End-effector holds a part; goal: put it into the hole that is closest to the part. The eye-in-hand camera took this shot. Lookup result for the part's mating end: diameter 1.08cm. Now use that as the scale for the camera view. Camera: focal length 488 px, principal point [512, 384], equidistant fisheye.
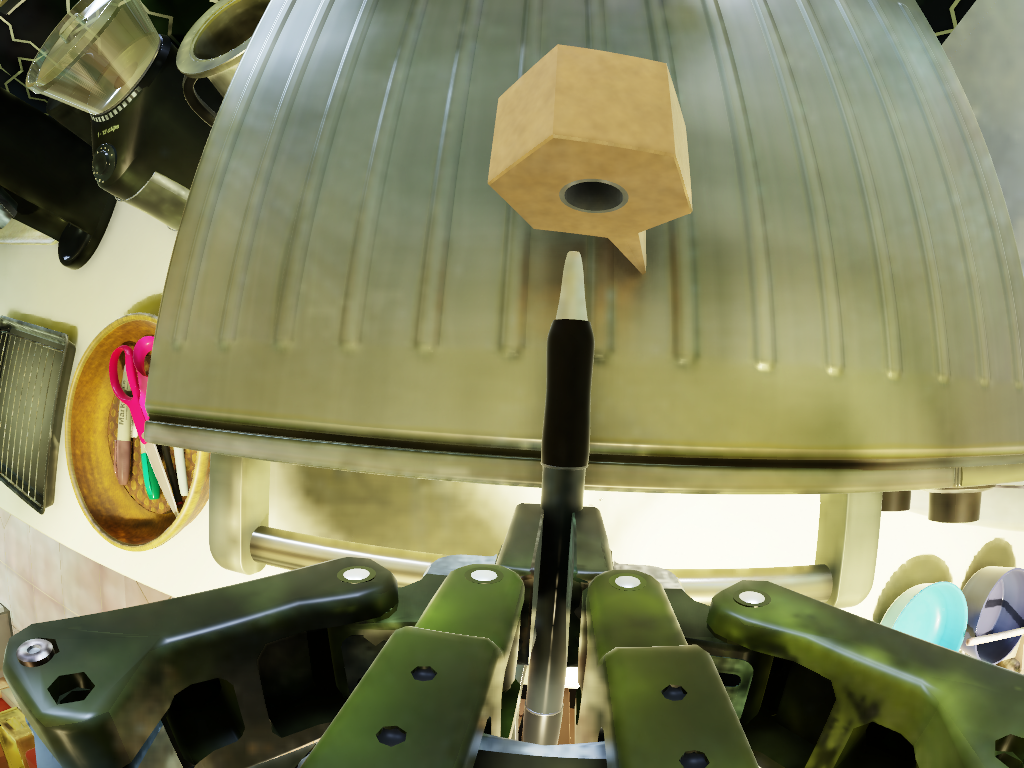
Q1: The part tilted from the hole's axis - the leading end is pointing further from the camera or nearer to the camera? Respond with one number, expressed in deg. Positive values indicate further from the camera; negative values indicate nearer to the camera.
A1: -9
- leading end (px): [573, 252]
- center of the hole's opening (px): [593, 196]
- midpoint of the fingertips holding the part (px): [558, 543]
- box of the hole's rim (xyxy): [564, 181, 623, 210]
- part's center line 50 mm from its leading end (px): [563, 471]
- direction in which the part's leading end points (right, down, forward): [0.05, -1.00, -0.02]
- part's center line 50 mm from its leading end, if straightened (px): [559, 475]
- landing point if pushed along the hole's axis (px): [576, 195]
